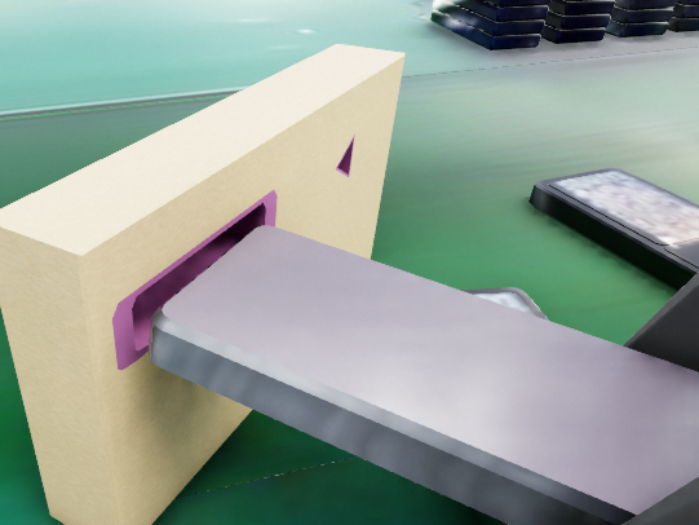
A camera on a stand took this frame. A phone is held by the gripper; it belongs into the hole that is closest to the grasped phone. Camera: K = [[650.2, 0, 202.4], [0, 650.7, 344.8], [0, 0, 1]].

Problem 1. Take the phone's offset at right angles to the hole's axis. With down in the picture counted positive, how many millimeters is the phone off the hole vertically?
2.5 mm

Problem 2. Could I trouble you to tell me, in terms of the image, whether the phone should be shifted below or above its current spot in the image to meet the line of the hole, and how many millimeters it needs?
Above, 2.5 mm

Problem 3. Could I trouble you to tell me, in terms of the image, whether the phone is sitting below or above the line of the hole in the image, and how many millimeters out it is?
Below, 2.5 mm

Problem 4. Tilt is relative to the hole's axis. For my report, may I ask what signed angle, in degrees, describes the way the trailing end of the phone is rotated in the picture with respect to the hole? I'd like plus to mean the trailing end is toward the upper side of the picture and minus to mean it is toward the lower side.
-2°

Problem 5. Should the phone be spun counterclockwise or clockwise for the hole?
Counterclockwise

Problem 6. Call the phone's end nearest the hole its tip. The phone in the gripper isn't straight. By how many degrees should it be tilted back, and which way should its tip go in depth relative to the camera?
7°, tip away from the camera

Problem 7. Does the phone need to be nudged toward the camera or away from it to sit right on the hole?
Away from it

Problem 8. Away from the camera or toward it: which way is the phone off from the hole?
toward
